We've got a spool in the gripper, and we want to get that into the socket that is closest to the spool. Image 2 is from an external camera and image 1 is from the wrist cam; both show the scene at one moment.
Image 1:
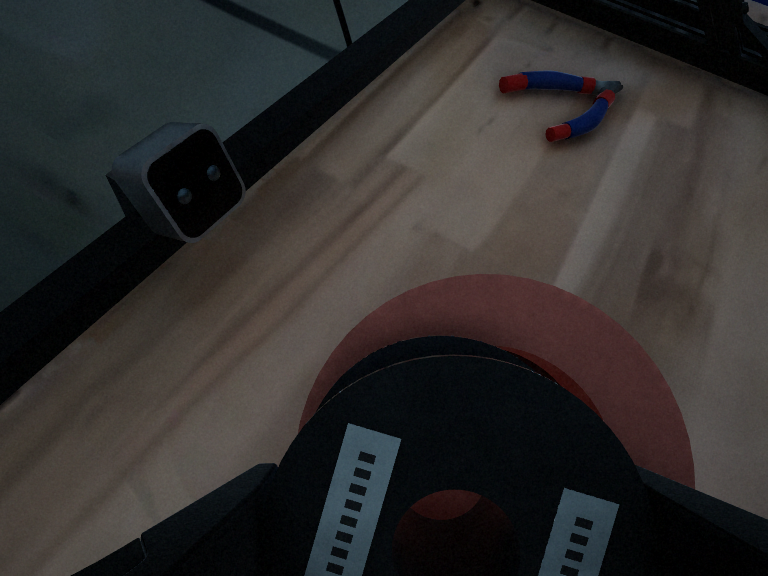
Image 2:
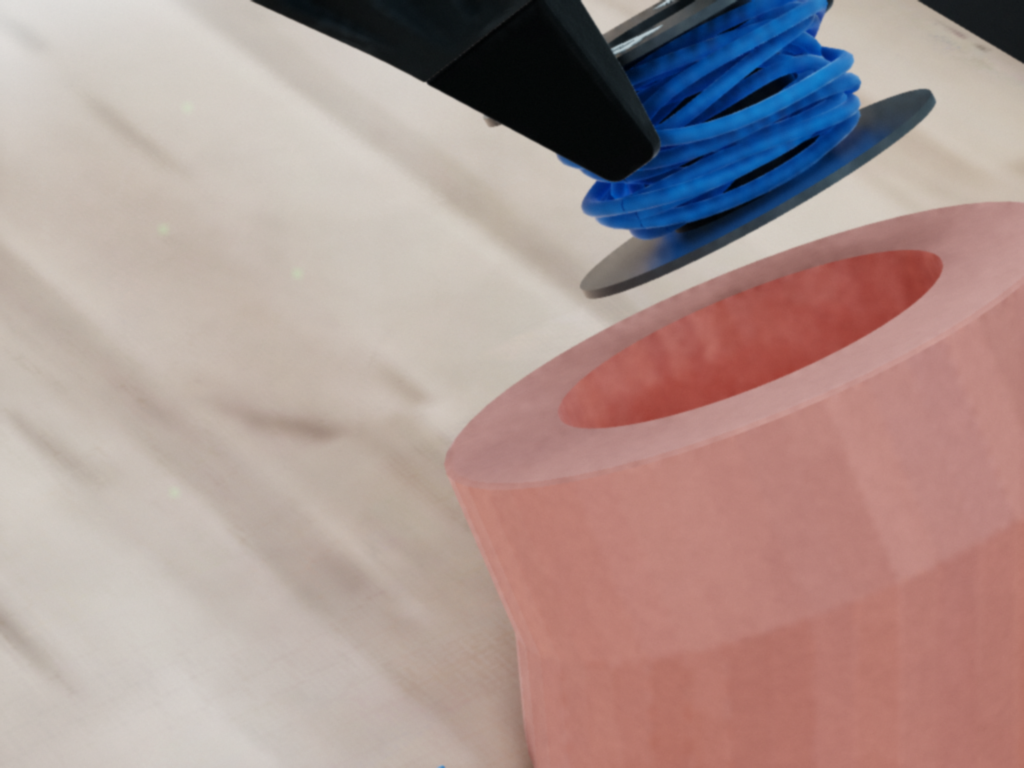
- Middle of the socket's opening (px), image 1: [490, 470]
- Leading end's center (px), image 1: [440, 474]
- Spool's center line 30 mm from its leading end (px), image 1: [452, 535]
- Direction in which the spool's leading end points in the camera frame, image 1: [0.04, -0.01, 1.00]
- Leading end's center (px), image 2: [758, 197]
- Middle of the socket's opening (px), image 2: [748, 337]
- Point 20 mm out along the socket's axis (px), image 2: [706, 233]
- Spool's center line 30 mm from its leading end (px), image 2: [676, 49]
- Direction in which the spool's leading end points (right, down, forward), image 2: [0.49, 0.86, 0.14]
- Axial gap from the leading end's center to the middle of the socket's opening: 20.2 mm
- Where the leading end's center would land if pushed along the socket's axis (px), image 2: [800, 300]
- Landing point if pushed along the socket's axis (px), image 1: [436, 458]
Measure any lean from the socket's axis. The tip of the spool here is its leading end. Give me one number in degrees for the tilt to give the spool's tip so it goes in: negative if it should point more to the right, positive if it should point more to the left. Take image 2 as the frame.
+7°
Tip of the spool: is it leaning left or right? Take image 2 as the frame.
Right.
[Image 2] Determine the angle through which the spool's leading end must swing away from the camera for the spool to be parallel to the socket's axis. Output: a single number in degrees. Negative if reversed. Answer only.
+4
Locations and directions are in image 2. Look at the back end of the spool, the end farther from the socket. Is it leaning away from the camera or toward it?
Away
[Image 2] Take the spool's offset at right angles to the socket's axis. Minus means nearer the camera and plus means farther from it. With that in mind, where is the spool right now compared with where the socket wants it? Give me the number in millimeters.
+11.7 mm
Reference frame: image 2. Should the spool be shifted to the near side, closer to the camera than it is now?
Yes
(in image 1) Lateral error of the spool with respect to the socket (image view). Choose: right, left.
Left
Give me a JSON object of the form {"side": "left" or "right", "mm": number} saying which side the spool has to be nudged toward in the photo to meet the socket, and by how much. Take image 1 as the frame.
{"side": "right", "mm": 15.7}
